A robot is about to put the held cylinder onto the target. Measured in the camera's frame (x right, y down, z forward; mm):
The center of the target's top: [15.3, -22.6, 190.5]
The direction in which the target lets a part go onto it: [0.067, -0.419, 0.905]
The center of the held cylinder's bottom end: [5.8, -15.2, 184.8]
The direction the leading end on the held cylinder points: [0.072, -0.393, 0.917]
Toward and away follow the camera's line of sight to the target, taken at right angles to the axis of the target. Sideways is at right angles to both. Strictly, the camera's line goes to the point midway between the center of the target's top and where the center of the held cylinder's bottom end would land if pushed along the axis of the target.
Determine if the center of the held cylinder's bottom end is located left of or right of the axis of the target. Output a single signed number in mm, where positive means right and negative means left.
-8.8

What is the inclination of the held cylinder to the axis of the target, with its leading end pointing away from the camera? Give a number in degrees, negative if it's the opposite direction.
2

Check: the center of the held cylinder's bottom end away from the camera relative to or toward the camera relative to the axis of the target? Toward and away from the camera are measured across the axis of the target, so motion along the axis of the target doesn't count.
away
